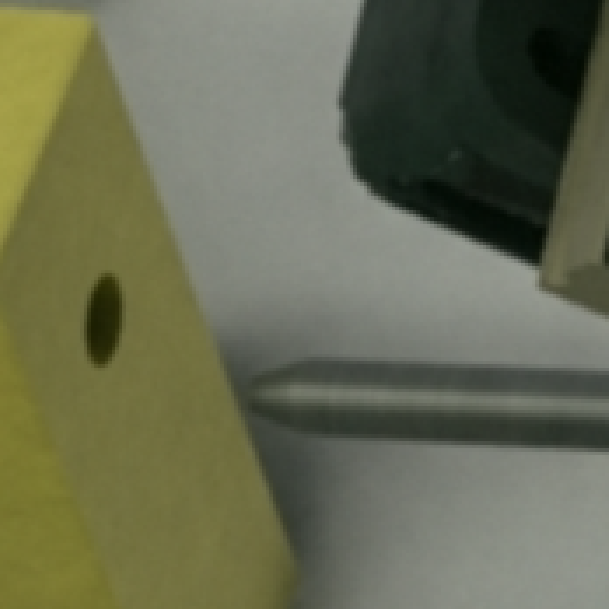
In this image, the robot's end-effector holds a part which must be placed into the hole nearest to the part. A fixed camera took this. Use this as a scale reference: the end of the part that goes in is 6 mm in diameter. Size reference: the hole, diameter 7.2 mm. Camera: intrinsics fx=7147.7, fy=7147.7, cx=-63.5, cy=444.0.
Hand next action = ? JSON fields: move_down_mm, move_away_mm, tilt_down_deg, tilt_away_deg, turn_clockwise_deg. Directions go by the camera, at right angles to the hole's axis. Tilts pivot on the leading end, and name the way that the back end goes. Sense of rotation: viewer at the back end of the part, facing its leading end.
{"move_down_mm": -4.4, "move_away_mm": 2.5, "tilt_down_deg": 3, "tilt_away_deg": 6, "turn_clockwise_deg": 0}

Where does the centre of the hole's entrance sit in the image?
(104, 320)

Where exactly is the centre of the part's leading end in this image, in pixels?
(252, 394)

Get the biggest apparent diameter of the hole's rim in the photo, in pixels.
96 px

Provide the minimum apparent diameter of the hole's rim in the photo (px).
36 px

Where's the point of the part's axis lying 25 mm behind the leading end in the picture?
(556, 408)

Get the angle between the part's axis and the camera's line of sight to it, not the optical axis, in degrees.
62°

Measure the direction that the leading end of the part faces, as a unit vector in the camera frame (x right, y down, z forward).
[-0.86, -0.05, 0.50]

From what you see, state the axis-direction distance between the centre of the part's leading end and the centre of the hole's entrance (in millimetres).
13.6 mm

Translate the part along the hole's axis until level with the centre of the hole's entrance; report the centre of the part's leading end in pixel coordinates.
(85, 376)

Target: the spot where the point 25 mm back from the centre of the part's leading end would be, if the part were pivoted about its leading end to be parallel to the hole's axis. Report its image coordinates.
(569, 427)
